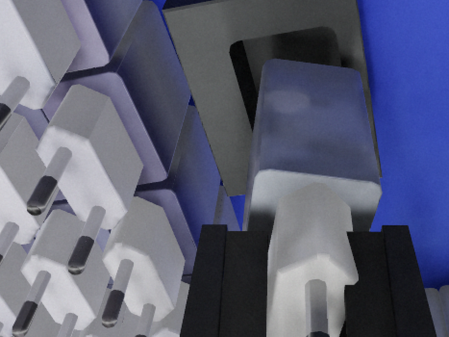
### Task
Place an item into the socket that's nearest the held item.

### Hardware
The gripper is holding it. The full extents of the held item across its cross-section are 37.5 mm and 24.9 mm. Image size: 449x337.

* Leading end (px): [301, 122]
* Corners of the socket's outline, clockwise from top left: [226, 42], [334, 24], [355, 148], [260, 160]
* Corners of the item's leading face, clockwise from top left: [264, 55], [363, 68], [333, 179], [247, 169]
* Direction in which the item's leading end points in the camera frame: [0.05, -0.57, 0.82]
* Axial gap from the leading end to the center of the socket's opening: 9 mm
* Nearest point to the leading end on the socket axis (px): [293, 118]
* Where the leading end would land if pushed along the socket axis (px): [301, 101]
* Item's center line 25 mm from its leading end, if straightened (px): [301, 186]
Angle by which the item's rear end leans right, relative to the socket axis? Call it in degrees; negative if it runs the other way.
1
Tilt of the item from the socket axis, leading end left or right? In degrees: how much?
1° left
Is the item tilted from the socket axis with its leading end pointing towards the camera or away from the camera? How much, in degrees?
0°
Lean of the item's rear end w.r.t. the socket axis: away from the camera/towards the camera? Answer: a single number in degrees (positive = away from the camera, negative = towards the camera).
0
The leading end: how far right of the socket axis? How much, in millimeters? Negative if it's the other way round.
2
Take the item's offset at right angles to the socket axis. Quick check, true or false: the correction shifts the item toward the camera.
True
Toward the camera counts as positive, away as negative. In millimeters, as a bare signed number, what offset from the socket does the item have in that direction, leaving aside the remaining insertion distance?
-1
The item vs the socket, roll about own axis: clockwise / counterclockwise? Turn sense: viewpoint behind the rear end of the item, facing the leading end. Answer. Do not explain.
Clockwise
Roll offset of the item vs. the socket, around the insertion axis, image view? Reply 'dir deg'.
cw 20
